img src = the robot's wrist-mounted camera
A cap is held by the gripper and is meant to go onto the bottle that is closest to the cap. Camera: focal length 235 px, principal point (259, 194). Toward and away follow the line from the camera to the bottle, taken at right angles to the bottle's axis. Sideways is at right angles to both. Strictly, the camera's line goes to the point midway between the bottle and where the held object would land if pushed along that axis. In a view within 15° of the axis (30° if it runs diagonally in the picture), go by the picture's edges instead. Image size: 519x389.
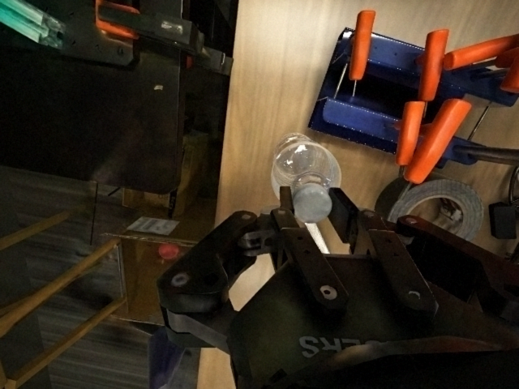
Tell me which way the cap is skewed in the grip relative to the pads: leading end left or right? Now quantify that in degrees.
0.6° left

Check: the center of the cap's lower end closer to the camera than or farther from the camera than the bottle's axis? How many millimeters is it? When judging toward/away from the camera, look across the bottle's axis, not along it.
0.2 mm farther

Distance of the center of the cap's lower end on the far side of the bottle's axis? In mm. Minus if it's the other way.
0.2

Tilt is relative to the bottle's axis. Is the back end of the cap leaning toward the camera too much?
No

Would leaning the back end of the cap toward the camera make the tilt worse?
No
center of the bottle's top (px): (312, 192)
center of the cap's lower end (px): (309, 200)
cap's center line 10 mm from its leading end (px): (311, 207)
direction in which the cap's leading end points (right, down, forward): [0.02, -0.50, 0.87]
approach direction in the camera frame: [0.08, -0.33, 0.94]
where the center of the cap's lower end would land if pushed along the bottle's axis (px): (307, 194)
